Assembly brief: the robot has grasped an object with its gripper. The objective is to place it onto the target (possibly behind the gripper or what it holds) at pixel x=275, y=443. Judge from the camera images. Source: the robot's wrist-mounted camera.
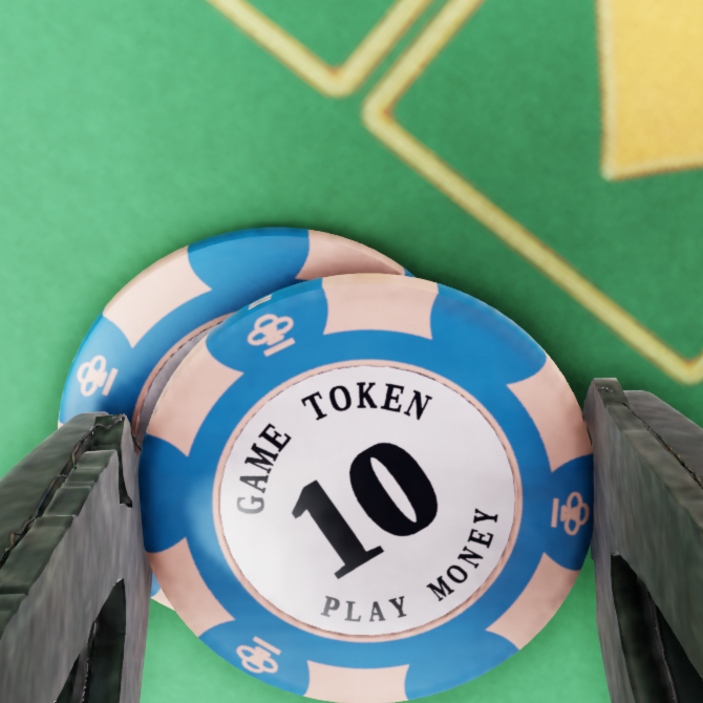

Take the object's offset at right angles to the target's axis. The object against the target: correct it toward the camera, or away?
toward the camera
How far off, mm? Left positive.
-7.9 mm
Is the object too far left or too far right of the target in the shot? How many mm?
Right, 7.9 mm
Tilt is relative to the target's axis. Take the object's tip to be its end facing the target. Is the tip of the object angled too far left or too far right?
Too far right
